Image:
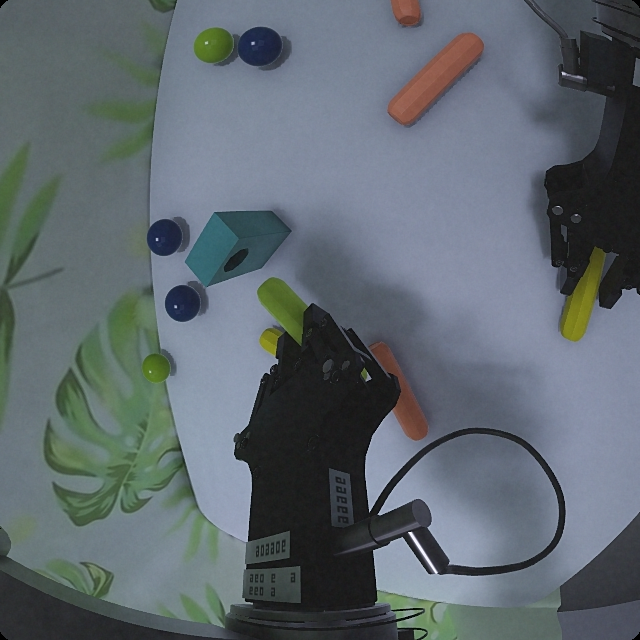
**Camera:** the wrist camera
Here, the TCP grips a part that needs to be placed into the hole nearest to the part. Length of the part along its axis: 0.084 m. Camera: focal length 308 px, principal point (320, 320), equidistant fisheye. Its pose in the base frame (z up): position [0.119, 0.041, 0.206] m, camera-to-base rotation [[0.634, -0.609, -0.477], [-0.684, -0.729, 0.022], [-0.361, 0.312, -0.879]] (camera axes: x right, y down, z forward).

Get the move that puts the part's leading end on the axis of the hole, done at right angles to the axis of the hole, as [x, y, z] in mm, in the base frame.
[-0.5, 0.0, 4.4]
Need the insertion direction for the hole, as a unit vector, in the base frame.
[0.00, 1.00, 0.00]
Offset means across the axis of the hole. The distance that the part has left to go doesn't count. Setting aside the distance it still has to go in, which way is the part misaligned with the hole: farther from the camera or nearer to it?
Farther
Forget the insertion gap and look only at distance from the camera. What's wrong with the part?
Too far from the camera.
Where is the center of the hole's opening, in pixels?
(236, 260)
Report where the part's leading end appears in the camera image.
(264, 284)
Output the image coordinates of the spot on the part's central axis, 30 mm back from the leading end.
(298, 319)
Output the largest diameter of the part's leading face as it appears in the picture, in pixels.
25 px
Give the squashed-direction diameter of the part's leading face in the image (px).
6 px
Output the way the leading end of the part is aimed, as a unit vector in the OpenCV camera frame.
[-0.69, -0.72, 0.02]
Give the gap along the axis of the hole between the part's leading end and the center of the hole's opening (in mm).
23 mm
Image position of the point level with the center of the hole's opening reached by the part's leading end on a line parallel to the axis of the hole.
(240, 258)
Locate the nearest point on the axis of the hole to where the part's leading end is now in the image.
(260, 286)
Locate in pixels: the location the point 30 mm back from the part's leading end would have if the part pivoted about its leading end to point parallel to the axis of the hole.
(297, 320)
